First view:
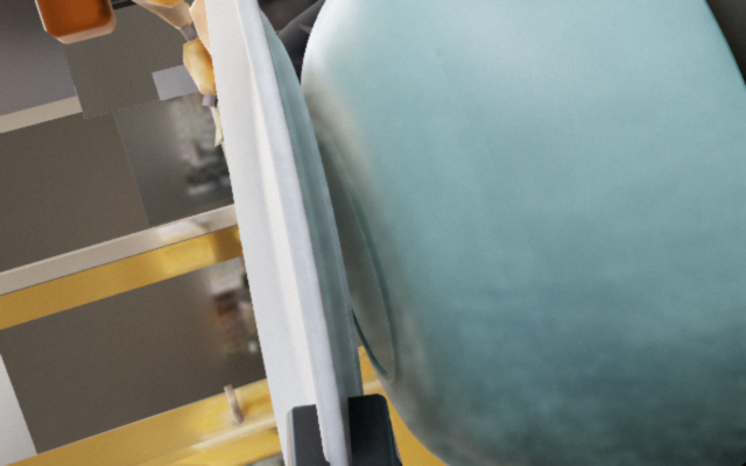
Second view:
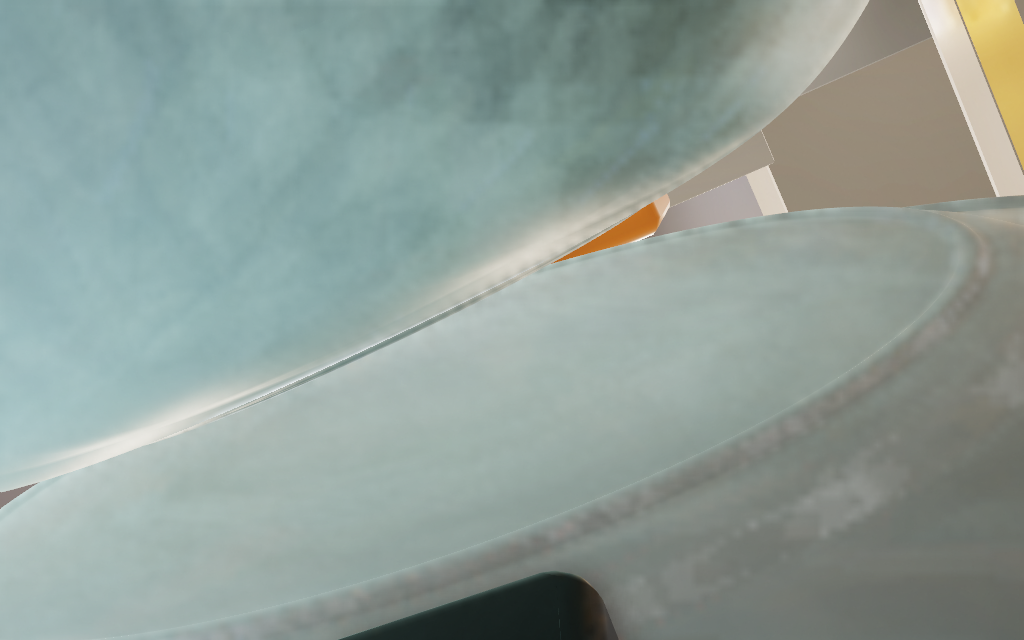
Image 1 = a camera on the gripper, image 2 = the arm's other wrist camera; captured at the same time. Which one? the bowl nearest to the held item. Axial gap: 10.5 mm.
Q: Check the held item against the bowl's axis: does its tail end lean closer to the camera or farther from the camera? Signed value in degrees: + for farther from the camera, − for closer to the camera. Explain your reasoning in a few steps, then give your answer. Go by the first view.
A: If it were straight, the held item would be seen about 84° from end-on
It's seen about 84° from end-on
Its tail end leans 84 - 84 = 0°
Final answer: 0

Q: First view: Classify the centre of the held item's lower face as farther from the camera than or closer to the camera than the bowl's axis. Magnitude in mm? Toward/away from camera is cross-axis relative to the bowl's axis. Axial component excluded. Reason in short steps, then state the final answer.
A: The first view: leading end at (309, 270), bowl at (348, 258)
The second view: leading end at (444, 375), bowl at (390, 309)
Let g be the gap along the axis, d the offset away from the first view's camera, and s the offset downward in the first view
s ≈ 0.2 mm
In the first view it looks 11.0 mm out along the axis: 0.99 g + 0.15 d = 11.0
In the second view it looks 2.5 mm across the axis (right is positive): 0.56 d + 0.83 s = 2.5
Solving: g = 10.5 mm, d = 4.2 mm
Final answer: Farther, 4.2 mm

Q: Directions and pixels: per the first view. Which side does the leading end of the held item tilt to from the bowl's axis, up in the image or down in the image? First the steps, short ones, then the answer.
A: Leading end at (309, 270)
10 mm back along its center line: (273, 277)
If it were straight, that would be at (274, 281)
The difference has a component of 4.3 px up in the image
At about 3.7 px/mm, that's 4.3 / 3.7 = 1.2 mm
Its tail end leans asin(1.2 / 10) = 7° that way, so its leading end points down in the image
Final answer: Down

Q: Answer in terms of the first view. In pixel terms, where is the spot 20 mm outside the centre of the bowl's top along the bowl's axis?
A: (276, 280)

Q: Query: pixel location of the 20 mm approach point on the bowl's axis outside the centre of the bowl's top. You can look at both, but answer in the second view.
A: (461, 457)

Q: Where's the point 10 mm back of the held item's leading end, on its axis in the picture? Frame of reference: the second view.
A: (470, 449)

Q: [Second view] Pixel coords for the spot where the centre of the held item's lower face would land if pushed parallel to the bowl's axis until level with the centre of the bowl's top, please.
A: (407, 299)

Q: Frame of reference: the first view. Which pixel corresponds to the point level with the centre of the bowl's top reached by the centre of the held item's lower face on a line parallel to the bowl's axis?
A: (346, 259)
